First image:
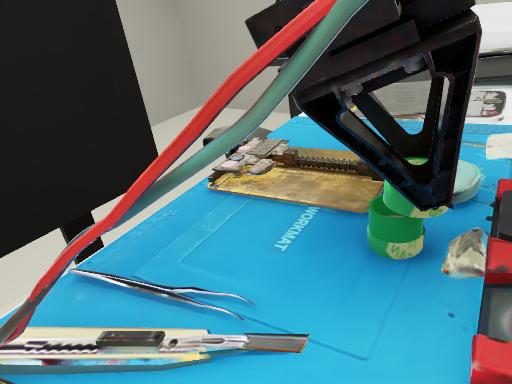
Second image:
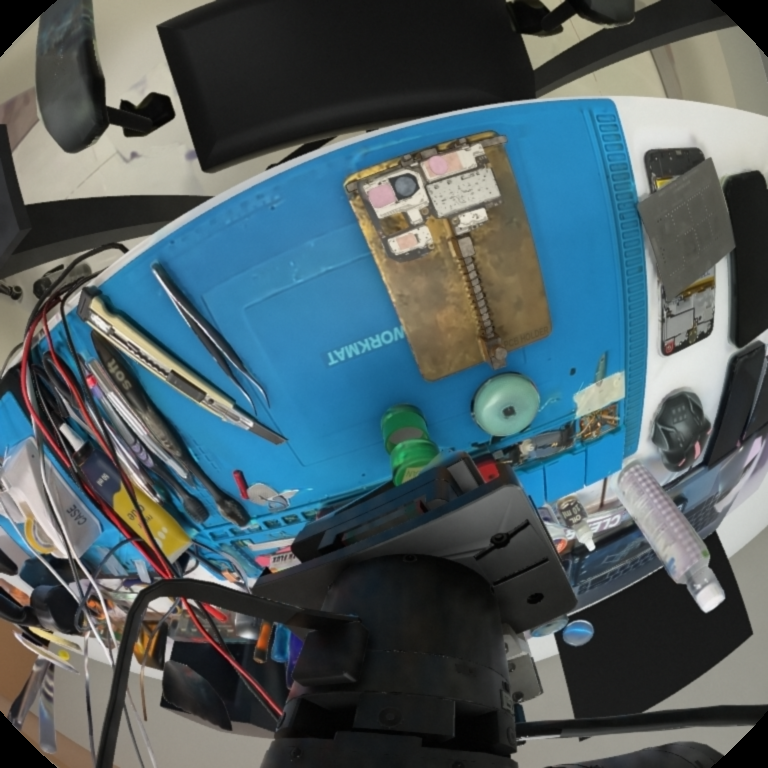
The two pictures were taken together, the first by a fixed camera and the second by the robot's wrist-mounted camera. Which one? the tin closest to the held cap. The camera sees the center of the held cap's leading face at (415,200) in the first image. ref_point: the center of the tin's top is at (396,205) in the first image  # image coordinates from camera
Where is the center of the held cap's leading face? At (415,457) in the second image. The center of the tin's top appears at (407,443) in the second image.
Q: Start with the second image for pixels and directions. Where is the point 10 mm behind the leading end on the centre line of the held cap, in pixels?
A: (417,469)
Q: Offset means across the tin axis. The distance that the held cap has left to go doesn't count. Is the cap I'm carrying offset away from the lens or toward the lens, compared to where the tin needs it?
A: It's offset away from the lens.
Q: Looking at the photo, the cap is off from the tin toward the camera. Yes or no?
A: No
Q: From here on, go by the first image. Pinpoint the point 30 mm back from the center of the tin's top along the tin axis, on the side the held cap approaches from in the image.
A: (397,149)
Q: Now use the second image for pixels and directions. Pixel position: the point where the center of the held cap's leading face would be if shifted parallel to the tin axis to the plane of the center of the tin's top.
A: (414,453)
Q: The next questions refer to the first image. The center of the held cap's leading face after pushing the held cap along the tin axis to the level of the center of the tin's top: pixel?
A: (415,206)
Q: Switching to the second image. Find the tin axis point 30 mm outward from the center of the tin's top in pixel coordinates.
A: (415,479)
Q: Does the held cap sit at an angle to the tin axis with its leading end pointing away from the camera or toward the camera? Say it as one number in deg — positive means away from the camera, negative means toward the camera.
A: -4.2
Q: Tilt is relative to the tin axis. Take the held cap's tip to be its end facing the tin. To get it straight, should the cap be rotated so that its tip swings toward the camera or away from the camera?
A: Away from the camera
